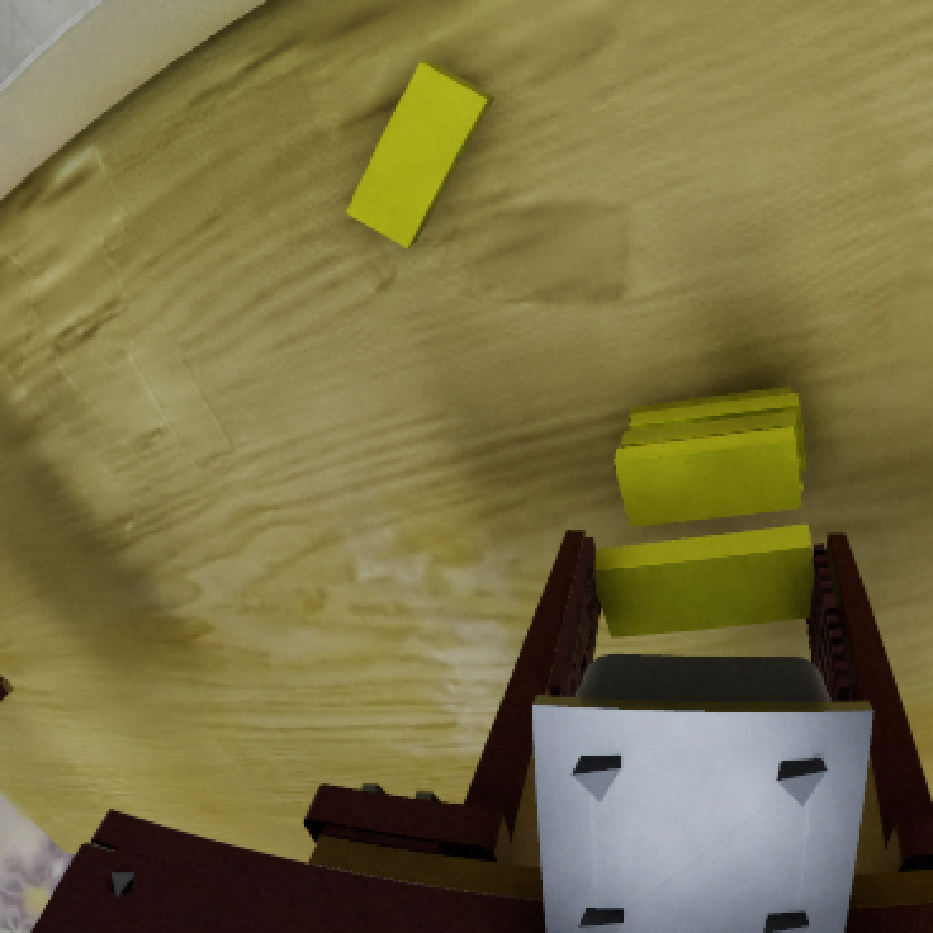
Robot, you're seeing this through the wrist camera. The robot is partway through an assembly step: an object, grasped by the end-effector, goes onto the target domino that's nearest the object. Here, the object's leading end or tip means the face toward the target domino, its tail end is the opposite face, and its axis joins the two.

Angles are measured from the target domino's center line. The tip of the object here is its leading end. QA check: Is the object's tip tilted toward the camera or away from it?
The tip is tilted 2.3° toward the camera.

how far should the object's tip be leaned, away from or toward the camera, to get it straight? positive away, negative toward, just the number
+2.3°

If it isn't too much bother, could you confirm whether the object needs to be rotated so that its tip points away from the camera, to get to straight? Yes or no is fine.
Yes

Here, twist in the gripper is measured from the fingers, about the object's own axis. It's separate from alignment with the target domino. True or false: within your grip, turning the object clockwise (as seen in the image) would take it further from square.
False

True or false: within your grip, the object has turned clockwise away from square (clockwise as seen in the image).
False

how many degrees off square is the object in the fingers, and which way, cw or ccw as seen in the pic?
9.6° ccw
